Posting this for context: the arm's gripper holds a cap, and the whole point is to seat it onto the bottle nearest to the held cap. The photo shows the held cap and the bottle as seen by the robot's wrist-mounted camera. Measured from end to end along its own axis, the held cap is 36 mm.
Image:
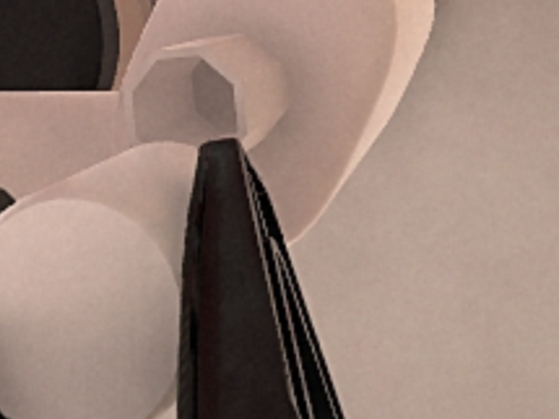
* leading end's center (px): [167, 241]
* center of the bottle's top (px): [183, 111]
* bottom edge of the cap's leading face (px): [165, 344]
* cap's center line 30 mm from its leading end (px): [91, 302]
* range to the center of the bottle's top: 16.0 cm
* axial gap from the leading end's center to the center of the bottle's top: 20.3 mm
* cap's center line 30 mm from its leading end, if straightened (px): [76, 316]
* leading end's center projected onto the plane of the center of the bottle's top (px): [209, 206]
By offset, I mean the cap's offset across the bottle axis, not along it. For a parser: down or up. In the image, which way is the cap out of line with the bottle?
down
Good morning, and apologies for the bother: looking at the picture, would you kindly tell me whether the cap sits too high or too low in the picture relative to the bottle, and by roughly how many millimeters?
Too low, by 14.1 mm
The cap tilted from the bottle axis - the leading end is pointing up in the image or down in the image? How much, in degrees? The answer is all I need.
down, 3°
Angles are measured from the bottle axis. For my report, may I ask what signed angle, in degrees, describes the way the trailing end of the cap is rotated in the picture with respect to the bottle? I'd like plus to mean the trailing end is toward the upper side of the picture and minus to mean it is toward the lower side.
+3°
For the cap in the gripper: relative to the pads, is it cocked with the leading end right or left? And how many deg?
right, 2°
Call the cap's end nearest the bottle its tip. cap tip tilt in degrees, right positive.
-3
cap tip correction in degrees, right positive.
3
